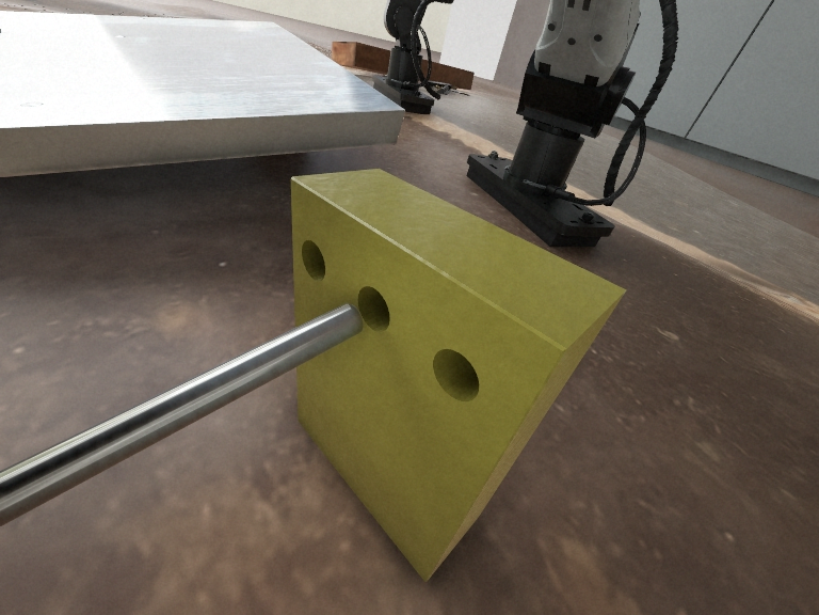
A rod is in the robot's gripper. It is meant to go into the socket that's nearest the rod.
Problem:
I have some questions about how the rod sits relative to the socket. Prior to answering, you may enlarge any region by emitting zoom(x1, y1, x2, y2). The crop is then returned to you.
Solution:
zoom(240, 230, 420, 410)
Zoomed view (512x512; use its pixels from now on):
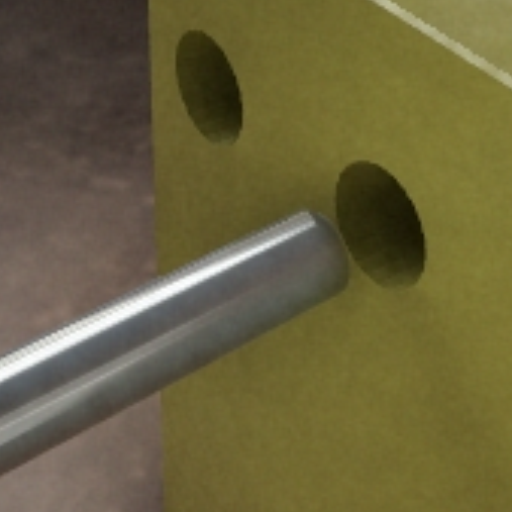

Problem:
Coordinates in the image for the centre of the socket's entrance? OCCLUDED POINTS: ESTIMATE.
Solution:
x=378, y=227

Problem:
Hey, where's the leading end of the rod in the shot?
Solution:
x=333, y=244

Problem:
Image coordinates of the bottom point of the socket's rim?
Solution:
x=406, y=290

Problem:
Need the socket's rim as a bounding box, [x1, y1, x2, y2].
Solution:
[334, 160, 425, 291]

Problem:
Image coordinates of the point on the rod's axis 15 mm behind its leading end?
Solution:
x=158, y=334

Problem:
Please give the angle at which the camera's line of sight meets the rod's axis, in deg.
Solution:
72°

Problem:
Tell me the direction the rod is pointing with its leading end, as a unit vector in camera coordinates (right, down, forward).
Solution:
[0.79, -0.43, 0.45]

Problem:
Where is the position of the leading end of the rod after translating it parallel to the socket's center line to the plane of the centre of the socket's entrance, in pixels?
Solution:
x=379, y=225

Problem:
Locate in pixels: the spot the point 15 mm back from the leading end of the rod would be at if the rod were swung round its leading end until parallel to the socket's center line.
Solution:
x=164, y=317

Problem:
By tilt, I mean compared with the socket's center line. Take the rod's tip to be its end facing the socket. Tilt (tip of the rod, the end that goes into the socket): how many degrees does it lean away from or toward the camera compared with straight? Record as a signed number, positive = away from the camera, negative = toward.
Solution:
-13°

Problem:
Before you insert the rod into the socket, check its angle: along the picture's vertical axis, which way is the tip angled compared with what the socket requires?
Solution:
Up
